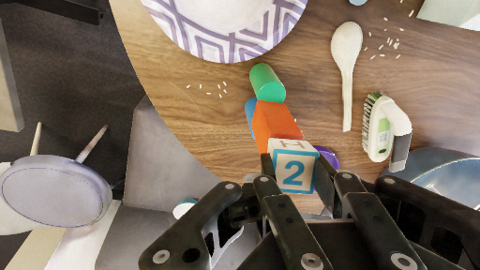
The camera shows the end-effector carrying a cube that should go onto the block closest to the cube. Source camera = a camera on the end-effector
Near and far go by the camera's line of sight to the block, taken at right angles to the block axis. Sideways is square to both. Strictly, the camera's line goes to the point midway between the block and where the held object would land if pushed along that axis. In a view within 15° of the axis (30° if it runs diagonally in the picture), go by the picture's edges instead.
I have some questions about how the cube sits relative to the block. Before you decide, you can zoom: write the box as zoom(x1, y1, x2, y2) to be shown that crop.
zoom(240, 120, 350, 230)
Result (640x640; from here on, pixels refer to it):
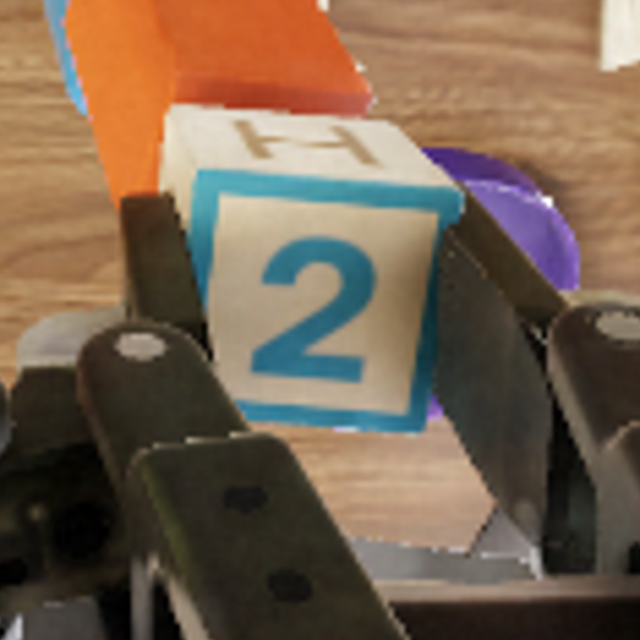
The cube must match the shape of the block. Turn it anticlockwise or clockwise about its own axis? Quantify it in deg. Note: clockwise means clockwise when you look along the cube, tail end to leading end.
Clockwise, 7°
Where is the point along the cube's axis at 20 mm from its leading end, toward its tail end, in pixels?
(295, 273)
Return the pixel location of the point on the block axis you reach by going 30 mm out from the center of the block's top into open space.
(309, 317)
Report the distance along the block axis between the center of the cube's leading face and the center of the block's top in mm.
11 mm
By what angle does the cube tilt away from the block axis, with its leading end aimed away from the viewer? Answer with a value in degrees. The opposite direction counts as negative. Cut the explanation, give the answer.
22
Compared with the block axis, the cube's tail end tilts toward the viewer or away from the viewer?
Toward
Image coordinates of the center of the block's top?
(246, 168)
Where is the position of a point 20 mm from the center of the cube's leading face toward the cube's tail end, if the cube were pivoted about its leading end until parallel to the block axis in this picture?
(310, 324)
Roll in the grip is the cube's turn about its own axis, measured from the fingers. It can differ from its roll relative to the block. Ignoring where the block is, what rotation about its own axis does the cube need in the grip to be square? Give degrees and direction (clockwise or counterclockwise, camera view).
7° counterclockwise
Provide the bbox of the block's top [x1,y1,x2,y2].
[118, 69, 380, 256]
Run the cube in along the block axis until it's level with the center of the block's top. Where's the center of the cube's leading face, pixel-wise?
(246, 171)
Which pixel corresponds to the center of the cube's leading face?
(266, 219)
